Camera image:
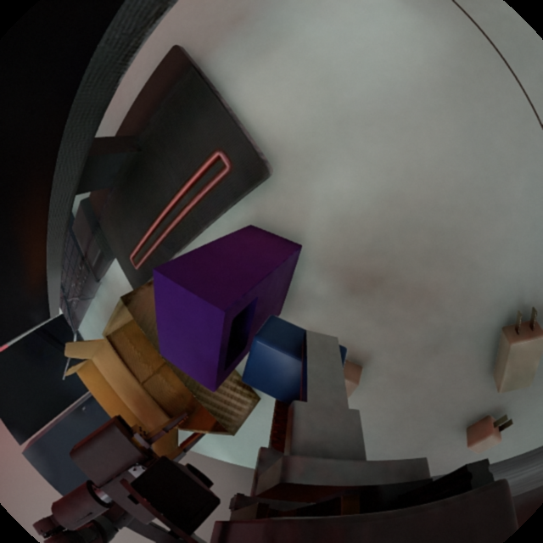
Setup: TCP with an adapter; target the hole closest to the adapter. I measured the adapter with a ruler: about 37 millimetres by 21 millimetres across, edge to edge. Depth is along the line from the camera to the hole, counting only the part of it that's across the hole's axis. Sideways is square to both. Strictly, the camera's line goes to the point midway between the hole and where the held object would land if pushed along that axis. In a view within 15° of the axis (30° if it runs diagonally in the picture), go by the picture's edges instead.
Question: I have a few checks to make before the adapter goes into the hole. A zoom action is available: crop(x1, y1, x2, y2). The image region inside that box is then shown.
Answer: crop(180, 260, 340, 420)
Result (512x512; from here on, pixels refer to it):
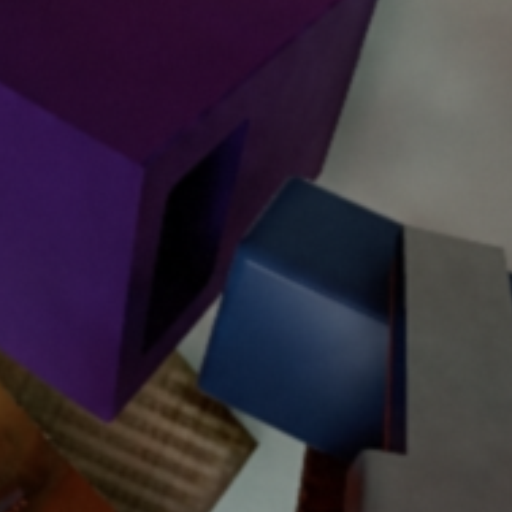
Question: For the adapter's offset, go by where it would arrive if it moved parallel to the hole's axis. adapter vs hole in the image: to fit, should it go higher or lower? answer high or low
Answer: high
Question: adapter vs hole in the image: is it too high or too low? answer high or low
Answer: low
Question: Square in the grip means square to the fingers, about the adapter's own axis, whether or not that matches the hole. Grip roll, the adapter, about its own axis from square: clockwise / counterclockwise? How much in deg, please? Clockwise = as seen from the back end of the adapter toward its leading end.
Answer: Clockwise, 2 deg
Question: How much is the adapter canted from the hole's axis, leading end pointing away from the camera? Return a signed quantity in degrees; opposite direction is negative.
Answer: -3
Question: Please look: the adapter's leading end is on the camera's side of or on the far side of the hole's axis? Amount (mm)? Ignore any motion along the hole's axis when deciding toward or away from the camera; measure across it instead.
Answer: Far side, 7.9 mm
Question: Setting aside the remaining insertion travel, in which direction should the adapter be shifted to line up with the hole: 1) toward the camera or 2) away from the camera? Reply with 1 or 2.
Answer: 1
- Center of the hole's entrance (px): [192, 243]
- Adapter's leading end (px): [234, 281]
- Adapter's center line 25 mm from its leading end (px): [373, 349]
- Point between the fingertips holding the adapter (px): [396, 345]
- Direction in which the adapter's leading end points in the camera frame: [-0.89, -0.39, 0.23]
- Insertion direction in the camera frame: [-0.87, -0.40, 0.28]
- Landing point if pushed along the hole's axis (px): [197, 261]
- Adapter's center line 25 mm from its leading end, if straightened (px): [371, 353]
